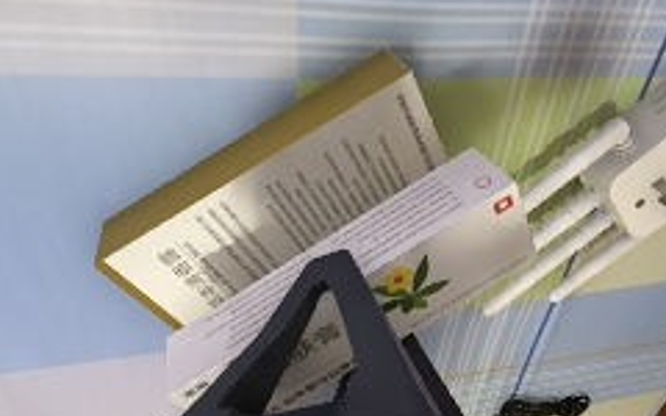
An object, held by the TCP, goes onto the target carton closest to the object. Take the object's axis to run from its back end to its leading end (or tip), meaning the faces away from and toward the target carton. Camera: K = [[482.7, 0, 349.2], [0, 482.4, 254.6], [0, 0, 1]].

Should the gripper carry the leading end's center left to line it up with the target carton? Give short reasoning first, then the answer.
Leading end at (338, 275), target carton at (287, 226)
Gap along the axis ≈ 33.0 mm
Pushed straight on, it lands at (320, 225)
Its miss has a component of 30.9 px right
Scale that way ≈ 2.4 px/mm
Offset = 30.9 / 2.4 = 12.9 mm
So: yes

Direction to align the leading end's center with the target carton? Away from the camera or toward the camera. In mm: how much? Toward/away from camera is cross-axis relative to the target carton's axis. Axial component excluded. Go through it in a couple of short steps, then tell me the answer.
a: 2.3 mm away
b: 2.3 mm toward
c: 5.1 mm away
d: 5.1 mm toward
Leading end at (338, 275), target carton at (287, 226)
Gap along the axis ≈ 33.0 mm
Pushed straight on, it lands at (320, 225)
Its miss has a component of 10.0 px away from the camera
Scale that way ≈ 1.95 px/mm
Offset = 10.0 / 1.95 = 5.1 mm
So: d

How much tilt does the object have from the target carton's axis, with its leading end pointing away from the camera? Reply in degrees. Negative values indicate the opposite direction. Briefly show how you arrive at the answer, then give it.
If it were straight, the object would be seen about 43° from end-on
It's seen about 42° from end-on
Its back end leans 43 - 42 = 1° toward the camera, so its leading end points away from the camera
So: 1

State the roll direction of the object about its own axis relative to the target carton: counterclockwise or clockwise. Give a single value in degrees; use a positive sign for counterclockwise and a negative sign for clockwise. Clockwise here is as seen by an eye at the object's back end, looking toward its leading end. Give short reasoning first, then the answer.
Across its leading end, its midline runs from (197, 362) to (485, 184)
Matched to the target carton, that would run from (198, 362) to (485, 184)
So it's rolled about 0°
So: 0

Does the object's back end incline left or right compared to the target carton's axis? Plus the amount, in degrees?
right, 3 deg

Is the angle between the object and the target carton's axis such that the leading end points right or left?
left

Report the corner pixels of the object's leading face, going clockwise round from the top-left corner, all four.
(165, 337), (471, 145), (497, 218), (226, 384)
